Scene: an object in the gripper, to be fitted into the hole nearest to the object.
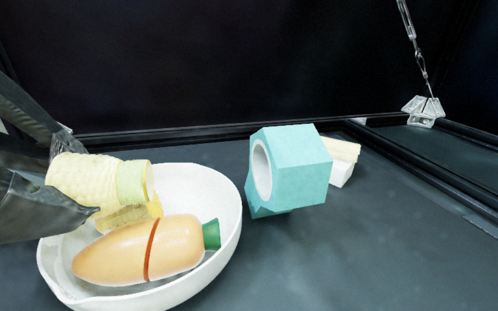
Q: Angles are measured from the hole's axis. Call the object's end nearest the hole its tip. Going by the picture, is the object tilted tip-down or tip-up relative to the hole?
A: tip-down
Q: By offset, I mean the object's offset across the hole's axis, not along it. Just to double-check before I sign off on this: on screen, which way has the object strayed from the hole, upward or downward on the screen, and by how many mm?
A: Upward, 2.2 mm
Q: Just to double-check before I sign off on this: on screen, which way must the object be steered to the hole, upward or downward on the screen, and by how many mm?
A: Downward, 2.2 mm
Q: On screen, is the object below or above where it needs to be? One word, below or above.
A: above
